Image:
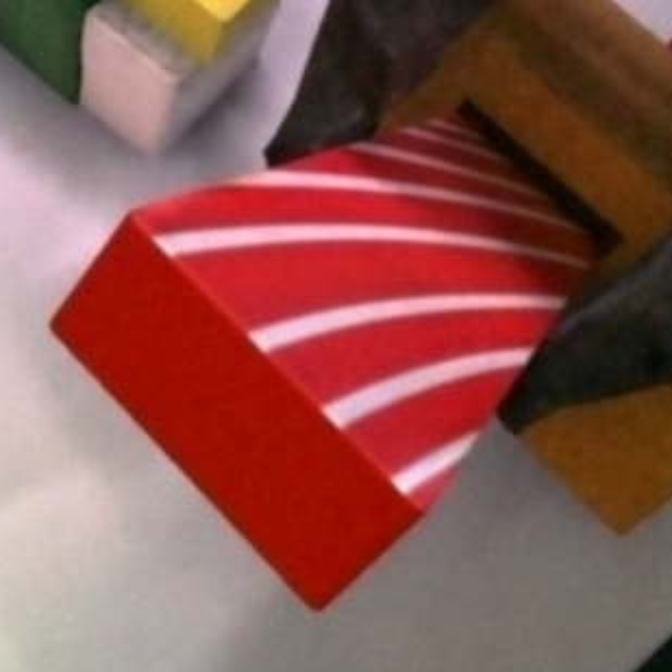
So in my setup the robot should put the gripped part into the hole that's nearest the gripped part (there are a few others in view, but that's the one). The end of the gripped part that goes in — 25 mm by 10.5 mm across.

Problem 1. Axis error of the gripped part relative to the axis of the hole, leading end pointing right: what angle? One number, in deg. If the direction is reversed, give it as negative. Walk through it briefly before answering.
Leading end at (502, 206)
50 mm back along its center line: (367, 303)
If it were straight, that would be at (282, 372)
The difference has a component of 79.0 px right
At about 10.42 px/mm, that's 79.0 / 10.42 = 7.6 mm
Its tail end leans asin(7.6 / 50) = 9° that way, so its leading end points left
=> -9
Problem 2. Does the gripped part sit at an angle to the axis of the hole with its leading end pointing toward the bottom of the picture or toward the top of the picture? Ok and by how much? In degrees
Down, 10°
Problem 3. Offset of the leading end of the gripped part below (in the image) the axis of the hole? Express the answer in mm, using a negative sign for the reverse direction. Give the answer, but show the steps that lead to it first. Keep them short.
Leading end at (502, 206), hole at (515, 197)
Gap along the axis ≈ 2.7 mm
Pushed straight in, it lands at (510, 200)
Its miss has a component of 3.7 px toward the bottom of the picture
Scale that way ≈ 7.3 px/mm
Offset = 3.7 / 7.3 = 0.5 mm
=> 0.5
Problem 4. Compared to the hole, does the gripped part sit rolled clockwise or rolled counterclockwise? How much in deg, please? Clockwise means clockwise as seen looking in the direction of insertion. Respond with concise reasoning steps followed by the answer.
Across its leading end, its midline runs from (431, 140) to (576, 274)
Matched to the hole, that would run from (429, 142) to (577, 273)
So it's rolled about 1° clockwise
=> Clockwise, 1°
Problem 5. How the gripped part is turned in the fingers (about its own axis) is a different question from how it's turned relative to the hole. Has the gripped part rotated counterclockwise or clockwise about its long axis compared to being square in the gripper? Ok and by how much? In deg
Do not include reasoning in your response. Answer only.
Counterclockwise, 4°
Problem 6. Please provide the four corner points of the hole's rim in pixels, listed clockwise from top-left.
(465, 96), (625, 237), (565, 298), (416, 162)
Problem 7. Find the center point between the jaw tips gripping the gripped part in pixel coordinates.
(385, 296)
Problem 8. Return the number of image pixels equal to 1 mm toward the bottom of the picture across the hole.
7.3
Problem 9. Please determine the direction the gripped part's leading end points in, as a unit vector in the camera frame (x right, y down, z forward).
[0.40, -0.16, 0.90]
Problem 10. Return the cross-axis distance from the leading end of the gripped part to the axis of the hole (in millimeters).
0.9 mm
